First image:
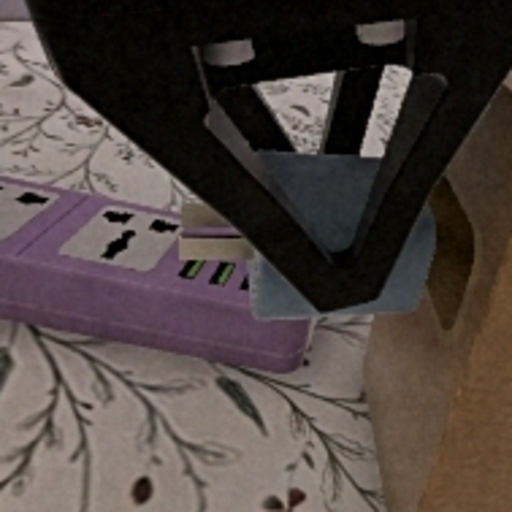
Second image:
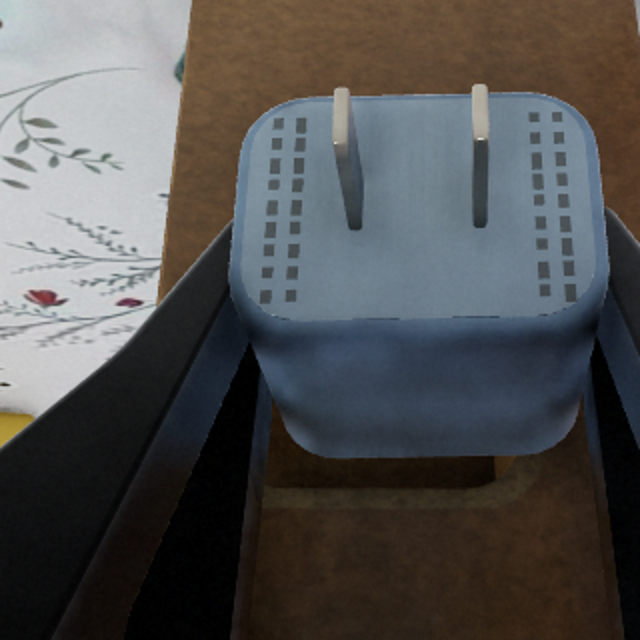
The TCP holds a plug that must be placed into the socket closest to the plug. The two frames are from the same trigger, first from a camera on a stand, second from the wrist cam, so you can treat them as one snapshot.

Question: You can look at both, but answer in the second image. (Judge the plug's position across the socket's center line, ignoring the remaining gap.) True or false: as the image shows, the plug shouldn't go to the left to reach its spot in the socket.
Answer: False
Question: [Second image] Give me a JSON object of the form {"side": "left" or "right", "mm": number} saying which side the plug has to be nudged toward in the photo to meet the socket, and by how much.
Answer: {"side": "left", "mm": 7}
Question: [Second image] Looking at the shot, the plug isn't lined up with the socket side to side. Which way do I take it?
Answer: Left
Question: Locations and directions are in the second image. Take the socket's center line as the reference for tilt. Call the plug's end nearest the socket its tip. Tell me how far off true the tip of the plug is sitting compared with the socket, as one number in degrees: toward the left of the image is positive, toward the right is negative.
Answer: -6°
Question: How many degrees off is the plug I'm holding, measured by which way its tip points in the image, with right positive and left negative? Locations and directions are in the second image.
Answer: 6°
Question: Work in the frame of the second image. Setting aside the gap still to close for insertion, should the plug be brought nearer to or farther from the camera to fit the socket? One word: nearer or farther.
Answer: nearer
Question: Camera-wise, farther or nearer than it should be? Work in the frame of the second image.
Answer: Farther
